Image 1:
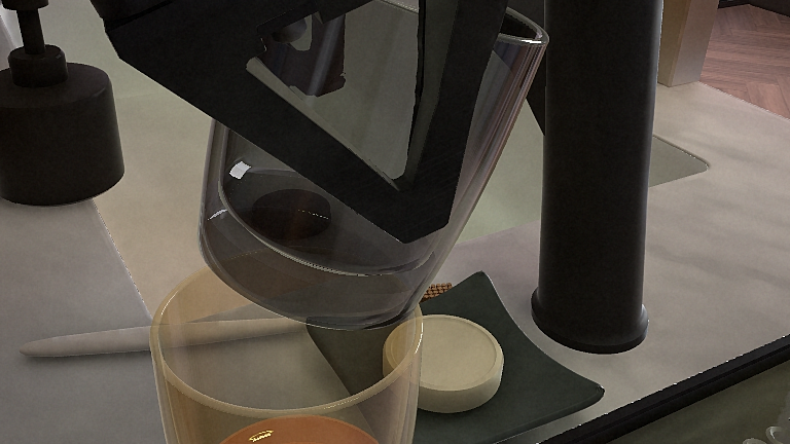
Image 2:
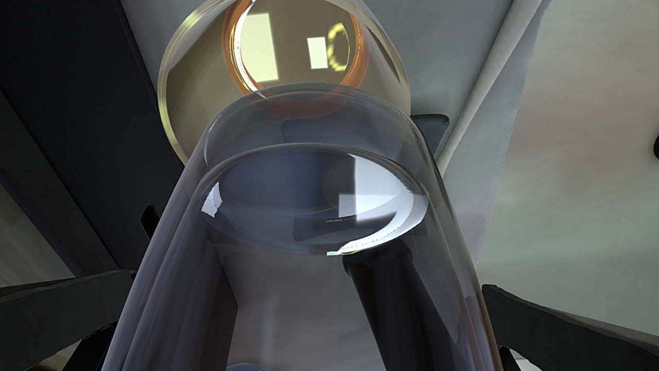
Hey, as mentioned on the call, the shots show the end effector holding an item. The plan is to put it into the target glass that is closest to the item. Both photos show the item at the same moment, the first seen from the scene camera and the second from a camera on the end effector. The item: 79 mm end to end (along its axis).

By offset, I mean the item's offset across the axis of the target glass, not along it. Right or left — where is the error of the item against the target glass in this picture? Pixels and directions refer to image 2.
Right

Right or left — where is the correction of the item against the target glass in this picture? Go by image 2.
Left

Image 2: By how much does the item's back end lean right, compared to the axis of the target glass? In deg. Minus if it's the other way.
0

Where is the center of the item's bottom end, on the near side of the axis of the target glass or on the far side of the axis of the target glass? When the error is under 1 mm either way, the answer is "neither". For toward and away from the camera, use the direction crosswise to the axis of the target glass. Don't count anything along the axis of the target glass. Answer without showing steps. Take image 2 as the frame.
far side

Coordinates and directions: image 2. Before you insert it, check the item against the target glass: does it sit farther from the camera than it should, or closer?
Farther

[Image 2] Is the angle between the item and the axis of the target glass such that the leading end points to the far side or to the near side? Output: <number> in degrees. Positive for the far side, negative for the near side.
-18
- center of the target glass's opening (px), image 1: x=288, y=317
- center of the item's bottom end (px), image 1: x=309, y=264
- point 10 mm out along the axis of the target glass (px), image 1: x=287, y=286
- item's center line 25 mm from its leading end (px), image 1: x=337, y=184
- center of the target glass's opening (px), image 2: x=287, y=123
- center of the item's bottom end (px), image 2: x=315, y=167
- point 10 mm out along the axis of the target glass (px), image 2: x=284, y=140
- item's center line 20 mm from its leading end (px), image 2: x=313, y=231
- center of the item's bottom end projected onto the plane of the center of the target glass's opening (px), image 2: x=315, y=149
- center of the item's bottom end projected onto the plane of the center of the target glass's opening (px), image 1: x=310, y=293

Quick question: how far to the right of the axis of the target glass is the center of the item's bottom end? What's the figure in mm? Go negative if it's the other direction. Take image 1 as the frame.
+6.0

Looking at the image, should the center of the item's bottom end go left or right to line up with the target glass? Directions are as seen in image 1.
left

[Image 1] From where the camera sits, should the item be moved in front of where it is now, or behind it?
in front

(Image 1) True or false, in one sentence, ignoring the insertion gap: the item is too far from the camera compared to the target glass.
True, it is too far from the camera.
